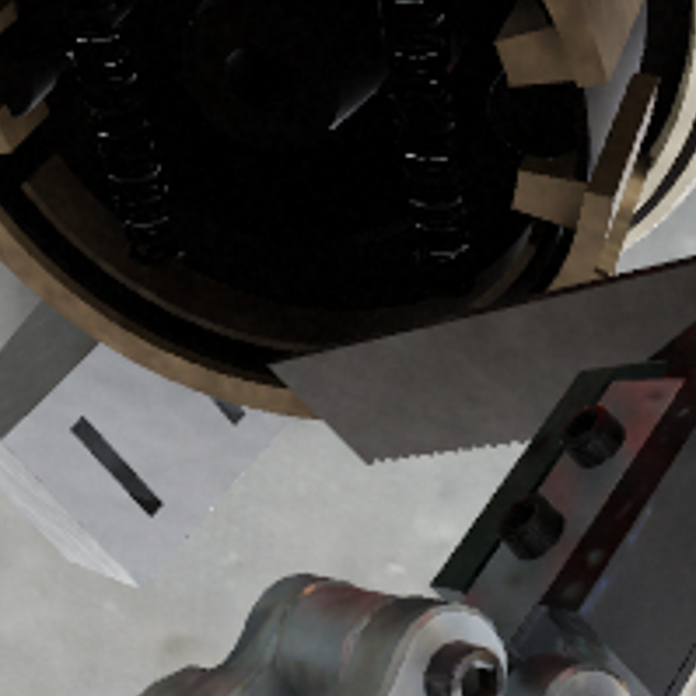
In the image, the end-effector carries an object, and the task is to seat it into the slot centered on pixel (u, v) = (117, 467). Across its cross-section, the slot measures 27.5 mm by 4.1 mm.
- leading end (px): (319, 412)
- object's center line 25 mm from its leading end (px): (416, 394)
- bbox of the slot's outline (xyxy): [69, 415, 164, 518]
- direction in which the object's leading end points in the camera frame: [-0.63, 0.21, 0.75]
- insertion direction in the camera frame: [-0.57, 0.05, 0.82]
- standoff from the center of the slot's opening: 87 mm
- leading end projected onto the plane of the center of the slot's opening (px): (110, 386)
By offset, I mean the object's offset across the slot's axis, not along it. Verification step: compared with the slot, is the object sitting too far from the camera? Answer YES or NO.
NO
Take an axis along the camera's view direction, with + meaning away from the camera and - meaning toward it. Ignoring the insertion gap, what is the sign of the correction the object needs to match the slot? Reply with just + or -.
+
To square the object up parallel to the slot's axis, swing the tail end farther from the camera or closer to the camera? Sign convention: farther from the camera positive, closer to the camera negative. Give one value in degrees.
-3.0
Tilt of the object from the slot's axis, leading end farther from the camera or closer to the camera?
closer
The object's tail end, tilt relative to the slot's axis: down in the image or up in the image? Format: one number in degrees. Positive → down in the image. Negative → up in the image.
-10.3
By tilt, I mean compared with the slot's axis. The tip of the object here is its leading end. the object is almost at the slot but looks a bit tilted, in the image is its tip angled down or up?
its tip is angled down.
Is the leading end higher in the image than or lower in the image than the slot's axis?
higher
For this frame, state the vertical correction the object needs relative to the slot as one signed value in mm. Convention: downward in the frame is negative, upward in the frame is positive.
-16 mm
